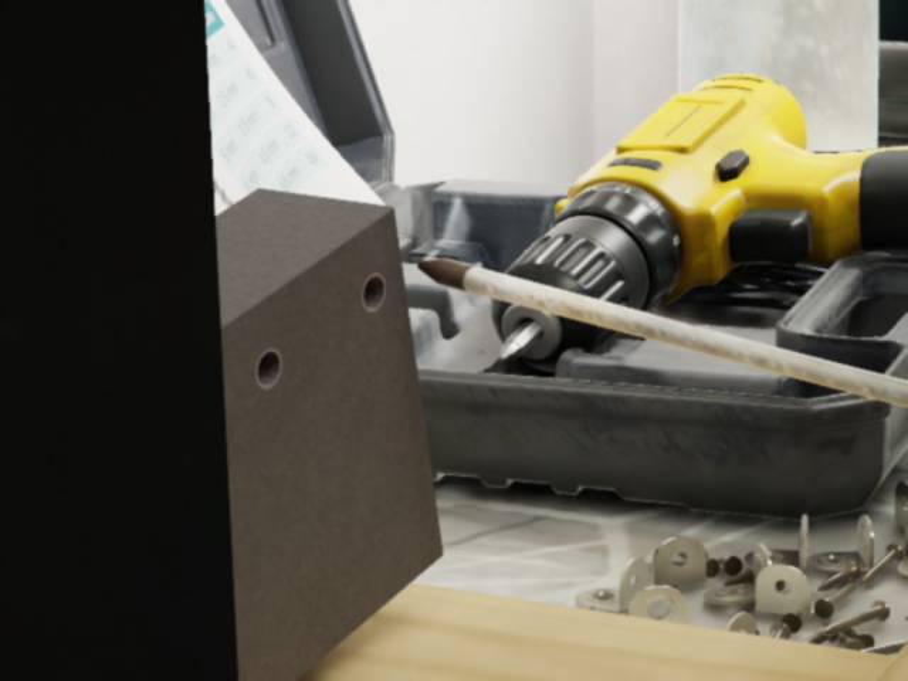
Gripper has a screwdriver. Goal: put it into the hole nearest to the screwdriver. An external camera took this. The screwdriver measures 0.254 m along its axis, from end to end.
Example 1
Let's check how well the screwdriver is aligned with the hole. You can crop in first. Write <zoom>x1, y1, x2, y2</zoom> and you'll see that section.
<zoom>340, 120, 550, 330</zoom>
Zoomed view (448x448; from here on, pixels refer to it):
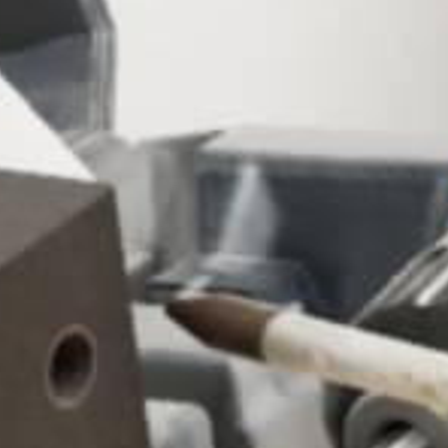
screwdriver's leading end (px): [168, 308]
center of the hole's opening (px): [71, 366]
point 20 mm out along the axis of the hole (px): [255, 395]
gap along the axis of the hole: 5 mm
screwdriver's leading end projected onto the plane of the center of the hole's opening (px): [126, 302]
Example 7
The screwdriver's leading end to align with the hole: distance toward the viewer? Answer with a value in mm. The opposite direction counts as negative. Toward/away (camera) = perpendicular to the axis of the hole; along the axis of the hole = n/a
7
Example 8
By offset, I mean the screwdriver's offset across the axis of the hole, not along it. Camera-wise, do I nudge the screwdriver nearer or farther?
nearer
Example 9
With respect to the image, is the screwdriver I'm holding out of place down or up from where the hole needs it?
up
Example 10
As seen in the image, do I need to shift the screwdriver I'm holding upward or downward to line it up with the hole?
downward
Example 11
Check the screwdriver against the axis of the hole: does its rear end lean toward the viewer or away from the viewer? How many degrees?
toward, 2 deg
